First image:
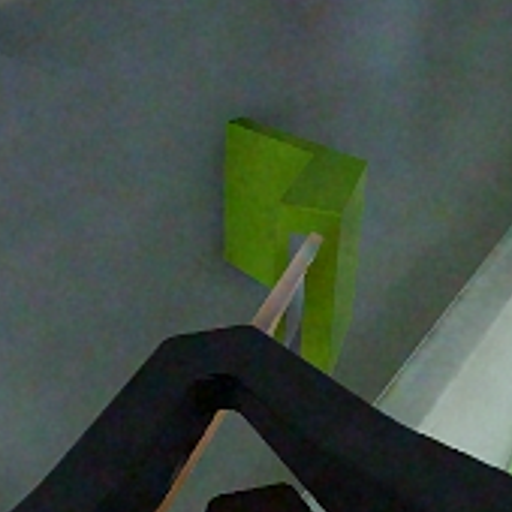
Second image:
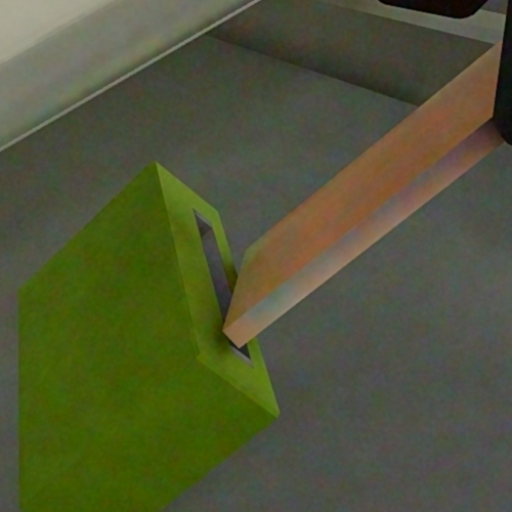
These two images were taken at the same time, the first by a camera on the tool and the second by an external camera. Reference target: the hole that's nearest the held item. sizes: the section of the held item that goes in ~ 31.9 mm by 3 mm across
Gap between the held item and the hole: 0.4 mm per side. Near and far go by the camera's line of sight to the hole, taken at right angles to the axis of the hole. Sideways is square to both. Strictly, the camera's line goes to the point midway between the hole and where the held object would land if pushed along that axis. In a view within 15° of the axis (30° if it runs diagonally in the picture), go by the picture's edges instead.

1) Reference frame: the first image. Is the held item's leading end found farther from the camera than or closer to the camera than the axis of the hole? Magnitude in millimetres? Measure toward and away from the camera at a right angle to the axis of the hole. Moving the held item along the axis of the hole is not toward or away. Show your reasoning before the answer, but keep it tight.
The first image: leading end at [289, 288], hole at [294, 302]
The second image: leading end at [241, 295], hole at [220, 280]
Let g be the gap along the axis, d the offset away from the first image's camera, and s the offset to the right in the first image
s ≈ -2.5 mm
In the first image it looks -2.3 mm out along the axis: 0.61 g + 0.79 d + 0.01 s = -2.3
In the second image it looks 0.8 mm out along the axis: 0.95 g + 0.29 d - 0.06 s = 0.8
Solving: g = 2.0 mm, d = -4.5 mm
=> 4.5 mm closer
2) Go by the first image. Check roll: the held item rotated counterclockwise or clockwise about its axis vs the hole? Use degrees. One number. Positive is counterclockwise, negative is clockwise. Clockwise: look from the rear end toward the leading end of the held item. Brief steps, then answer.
Across its leading end, its midline runs from [283, 284] to [295, 291]
Matched to the hole, that would run from [283, 286] to [296, 289]
So it's rolled about 21° clockwise
=> -21
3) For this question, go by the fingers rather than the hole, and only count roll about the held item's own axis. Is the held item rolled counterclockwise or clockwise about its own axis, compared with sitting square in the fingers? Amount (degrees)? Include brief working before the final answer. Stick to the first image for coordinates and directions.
Across its leading end, its midline runs from [283, 284] to [295, 291]
Square in the fingers, that would run from [283, 287] to [296, 288]
So it's rolled about 28° clockwise
=> 28° clockwise
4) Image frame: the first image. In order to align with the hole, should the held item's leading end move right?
yes
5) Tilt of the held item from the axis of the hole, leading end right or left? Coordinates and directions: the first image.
right
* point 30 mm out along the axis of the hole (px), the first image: [250, 389]
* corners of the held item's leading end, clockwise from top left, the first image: [311, 231], [324, 237], [270, 338], [259, 332]
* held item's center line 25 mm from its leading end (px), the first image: [248, 354]
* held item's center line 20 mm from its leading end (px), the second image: [357, 201]
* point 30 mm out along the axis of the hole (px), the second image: [386, 134]
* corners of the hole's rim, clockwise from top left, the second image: [194, 214], [212, 227], [250, 360], [230, 344]
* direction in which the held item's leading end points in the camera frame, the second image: [-0.68, 0.62, 0.38]
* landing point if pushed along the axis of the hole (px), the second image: [230, 304]
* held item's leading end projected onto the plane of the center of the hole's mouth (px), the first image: [292, 283]
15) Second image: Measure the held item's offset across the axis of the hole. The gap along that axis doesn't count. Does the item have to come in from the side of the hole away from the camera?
No
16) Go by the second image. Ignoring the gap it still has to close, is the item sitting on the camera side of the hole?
Yes
